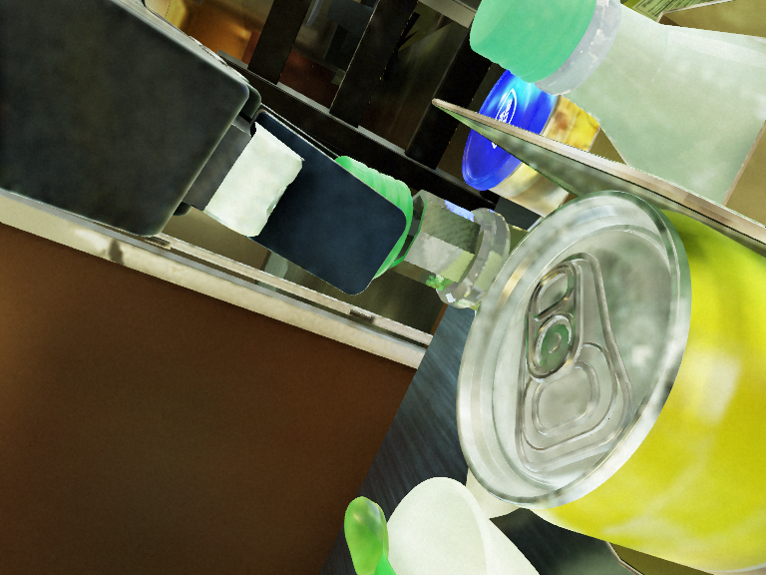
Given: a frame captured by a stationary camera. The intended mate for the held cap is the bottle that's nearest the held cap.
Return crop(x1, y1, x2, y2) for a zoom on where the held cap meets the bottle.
crop(310, 130, 500, 320)
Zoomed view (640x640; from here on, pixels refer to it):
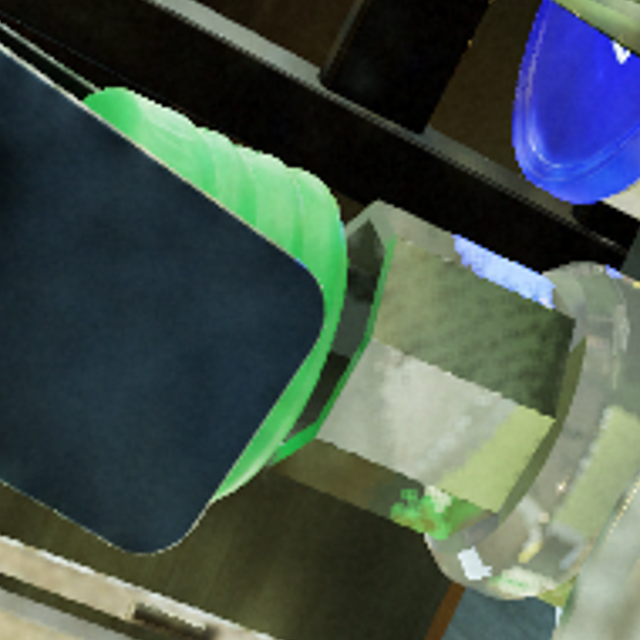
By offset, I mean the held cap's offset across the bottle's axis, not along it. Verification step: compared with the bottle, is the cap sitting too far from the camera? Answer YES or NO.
YES
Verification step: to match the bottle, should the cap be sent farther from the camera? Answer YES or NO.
NO
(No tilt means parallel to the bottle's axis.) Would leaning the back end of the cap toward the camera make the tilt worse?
Yes
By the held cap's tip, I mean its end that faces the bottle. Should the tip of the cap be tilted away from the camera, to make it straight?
No
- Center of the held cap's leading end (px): x=257, y=351
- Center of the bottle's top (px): x=322, y=333
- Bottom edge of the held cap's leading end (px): x=186, y=512
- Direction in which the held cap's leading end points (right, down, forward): [0.84, 0.34, 0.42]
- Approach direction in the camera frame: [0.88, 0.36, 0.30]
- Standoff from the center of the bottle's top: 3.2 mm
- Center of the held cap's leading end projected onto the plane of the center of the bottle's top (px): x=296, y=368
